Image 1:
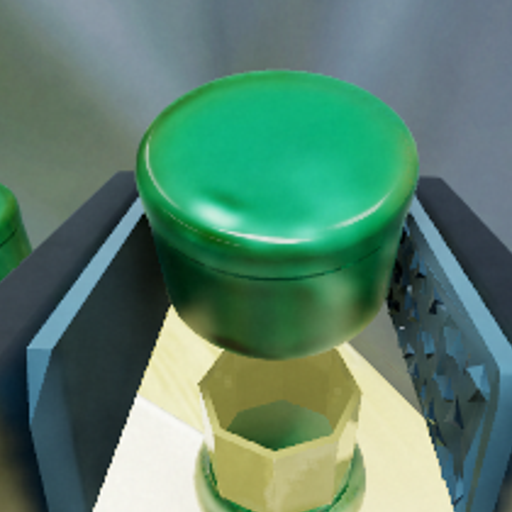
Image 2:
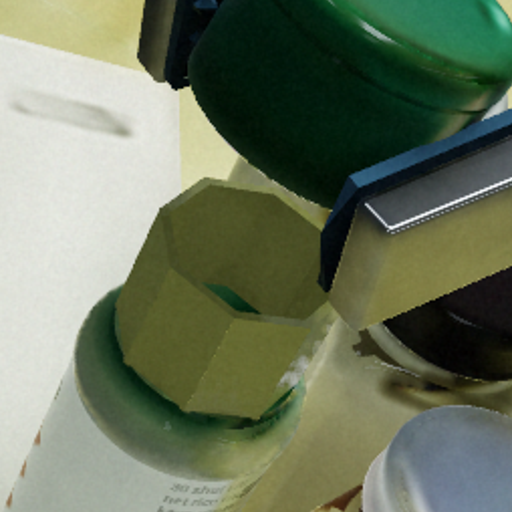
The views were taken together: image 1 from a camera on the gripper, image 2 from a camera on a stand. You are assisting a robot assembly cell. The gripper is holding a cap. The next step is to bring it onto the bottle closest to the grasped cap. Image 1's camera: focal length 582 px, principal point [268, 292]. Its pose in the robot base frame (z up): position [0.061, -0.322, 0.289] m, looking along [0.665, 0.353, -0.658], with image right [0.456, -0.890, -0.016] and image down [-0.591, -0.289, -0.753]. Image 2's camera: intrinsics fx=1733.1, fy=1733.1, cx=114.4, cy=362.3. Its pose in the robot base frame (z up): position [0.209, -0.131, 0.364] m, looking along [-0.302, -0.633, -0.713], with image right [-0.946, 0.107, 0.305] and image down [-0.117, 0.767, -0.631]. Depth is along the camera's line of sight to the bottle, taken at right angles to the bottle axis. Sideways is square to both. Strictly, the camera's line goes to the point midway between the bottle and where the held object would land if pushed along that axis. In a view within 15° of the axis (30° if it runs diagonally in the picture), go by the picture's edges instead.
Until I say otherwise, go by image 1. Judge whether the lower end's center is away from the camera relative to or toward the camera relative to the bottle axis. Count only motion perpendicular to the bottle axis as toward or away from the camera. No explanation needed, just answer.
Away
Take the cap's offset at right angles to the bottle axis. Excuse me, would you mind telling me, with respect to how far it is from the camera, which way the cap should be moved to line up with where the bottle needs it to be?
Nearer the camera
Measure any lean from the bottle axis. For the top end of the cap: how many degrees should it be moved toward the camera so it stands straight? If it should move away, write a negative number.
-10.8°
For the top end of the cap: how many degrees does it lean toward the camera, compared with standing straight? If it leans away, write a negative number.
+10.8°
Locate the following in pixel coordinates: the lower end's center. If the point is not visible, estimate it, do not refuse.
[277, 266]
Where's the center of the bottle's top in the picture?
[279, 387]
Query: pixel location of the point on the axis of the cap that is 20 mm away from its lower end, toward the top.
[276, 162]
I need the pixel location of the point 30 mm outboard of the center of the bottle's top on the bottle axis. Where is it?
[278, 252]
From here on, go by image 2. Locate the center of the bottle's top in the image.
[256, 250]
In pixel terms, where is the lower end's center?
[305, 126]
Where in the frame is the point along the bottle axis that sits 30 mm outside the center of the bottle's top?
[343, 88]
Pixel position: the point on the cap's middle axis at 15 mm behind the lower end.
[368, 34]
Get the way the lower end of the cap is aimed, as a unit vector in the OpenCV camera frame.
[-0.45, 0.67, 0.60]
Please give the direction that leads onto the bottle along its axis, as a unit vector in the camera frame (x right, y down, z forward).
[-0.31, 0.63, 0.71]
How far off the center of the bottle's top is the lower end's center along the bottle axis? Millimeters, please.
24 mm
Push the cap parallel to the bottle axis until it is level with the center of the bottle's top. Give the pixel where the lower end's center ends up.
[236, 256]
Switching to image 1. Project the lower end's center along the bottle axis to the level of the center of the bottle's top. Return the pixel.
[277, 371]
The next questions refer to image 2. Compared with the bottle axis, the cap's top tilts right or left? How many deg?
Right, 6.0°
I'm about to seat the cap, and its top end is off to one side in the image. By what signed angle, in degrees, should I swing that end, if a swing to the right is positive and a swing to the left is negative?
-6.0°
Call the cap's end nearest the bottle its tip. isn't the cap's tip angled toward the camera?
yes
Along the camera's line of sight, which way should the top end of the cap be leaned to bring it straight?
Toward the camera
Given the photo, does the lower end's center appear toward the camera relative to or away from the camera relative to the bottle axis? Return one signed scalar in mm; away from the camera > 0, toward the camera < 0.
-3
